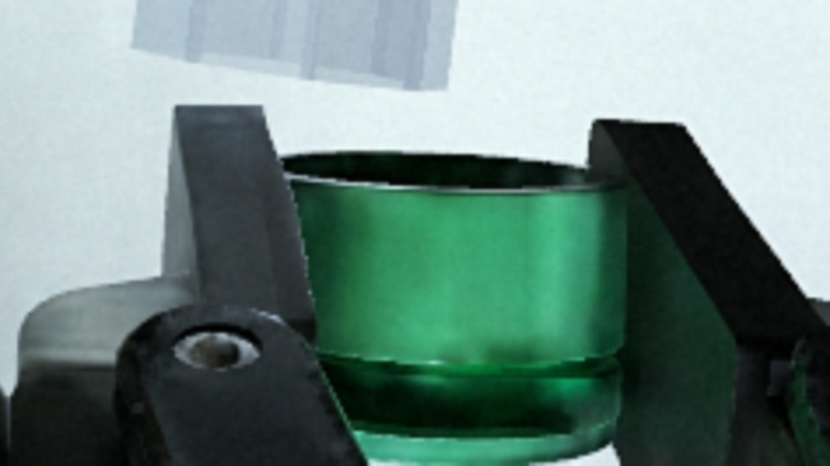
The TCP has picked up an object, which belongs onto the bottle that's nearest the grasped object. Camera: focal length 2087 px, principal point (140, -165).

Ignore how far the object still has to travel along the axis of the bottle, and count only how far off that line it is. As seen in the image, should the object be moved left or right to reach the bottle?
Left
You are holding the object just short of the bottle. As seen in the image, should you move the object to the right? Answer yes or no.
No
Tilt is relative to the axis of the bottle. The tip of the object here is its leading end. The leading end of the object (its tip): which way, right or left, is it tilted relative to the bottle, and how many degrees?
Left, 6°
